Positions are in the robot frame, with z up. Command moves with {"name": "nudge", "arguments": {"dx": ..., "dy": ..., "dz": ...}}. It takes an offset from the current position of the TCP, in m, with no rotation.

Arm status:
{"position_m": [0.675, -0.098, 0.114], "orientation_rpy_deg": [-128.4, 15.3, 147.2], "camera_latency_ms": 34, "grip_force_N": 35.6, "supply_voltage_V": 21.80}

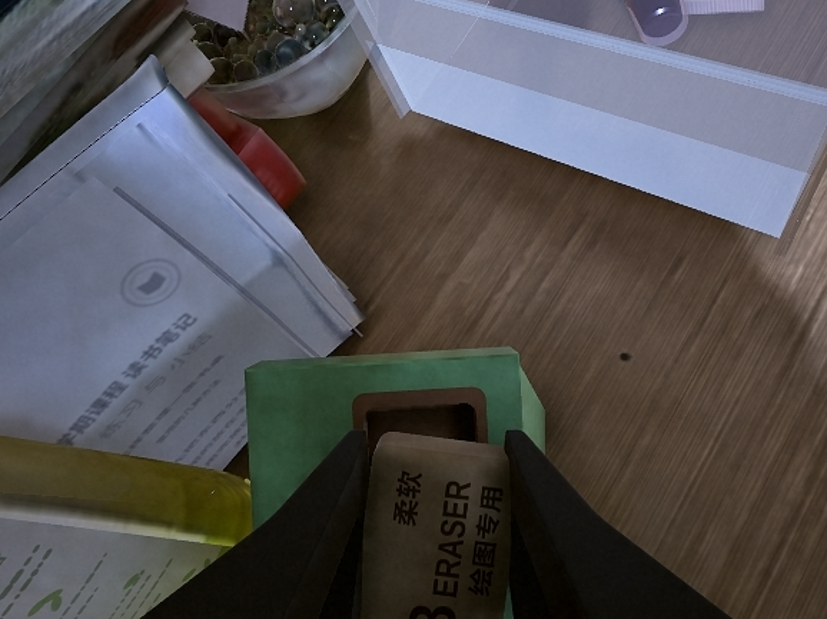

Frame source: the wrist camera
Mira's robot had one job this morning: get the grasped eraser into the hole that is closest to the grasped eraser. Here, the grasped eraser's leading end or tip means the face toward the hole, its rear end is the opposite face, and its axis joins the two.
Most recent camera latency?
34 ms
